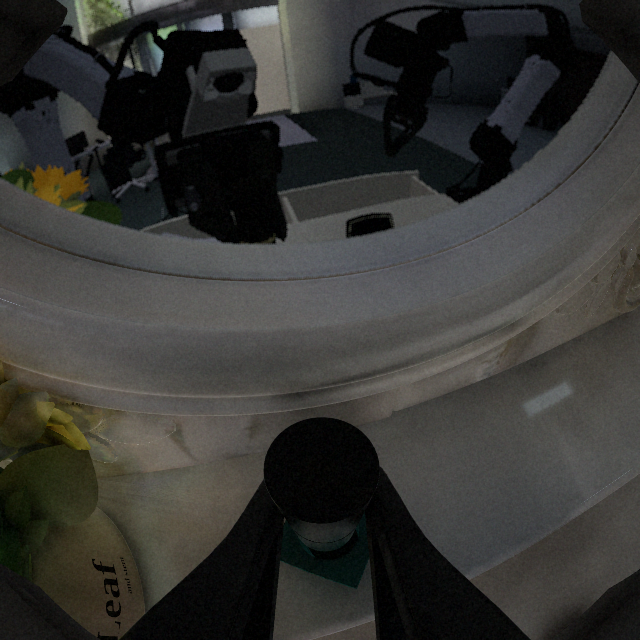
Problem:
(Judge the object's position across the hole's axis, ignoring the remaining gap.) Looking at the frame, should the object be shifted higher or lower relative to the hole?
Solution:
Lower

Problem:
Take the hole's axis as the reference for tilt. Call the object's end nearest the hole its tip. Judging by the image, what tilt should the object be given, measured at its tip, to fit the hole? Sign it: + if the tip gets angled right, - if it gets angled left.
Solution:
3.9°

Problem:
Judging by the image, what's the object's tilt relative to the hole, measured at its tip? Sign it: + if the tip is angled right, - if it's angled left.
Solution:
-3.9°

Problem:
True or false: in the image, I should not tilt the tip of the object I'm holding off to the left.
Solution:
True

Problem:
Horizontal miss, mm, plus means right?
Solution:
-1.2 mm
